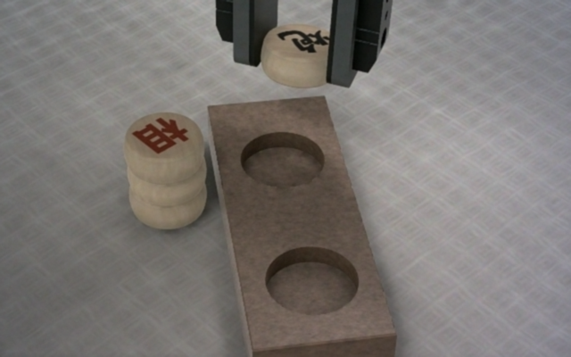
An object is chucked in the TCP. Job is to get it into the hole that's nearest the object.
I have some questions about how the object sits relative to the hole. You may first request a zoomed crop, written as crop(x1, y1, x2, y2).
crop(200, 0, 420, 220)
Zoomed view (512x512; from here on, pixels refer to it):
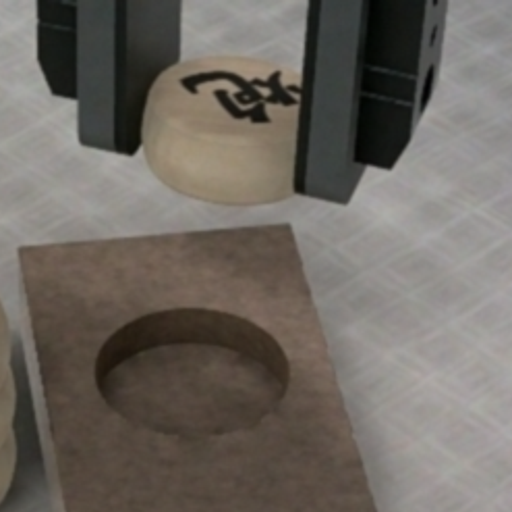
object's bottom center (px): [231, 165]
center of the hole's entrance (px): [192, 370]
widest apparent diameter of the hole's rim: 196 px
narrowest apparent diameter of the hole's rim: 128 px
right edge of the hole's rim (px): [289, 373]
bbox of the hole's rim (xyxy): [94, 308, 289, 436]
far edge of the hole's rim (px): [194, 308]
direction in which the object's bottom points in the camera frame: [-0.07, 0.82, 0.56]
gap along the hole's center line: 28.1 mm
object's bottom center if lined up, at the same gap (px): [195, 207]
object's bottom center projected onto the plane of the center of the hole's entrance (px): [226, 328]
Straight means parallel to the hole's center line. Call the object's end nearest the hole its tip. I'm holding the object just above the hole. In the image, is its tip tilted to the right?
No
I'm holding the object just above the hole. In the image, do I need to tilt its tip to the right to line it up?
Yes
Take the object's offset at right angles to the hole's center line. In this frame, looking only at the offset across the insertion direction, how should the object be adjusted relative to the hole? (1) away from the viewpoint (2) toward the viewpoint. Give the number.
2
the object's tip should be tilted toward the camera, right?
no
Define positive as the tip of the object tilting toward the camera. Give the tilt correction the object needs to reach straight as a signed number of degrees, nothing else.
-7
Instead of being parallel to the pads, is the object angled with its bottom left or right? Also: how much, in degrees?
0 degrees
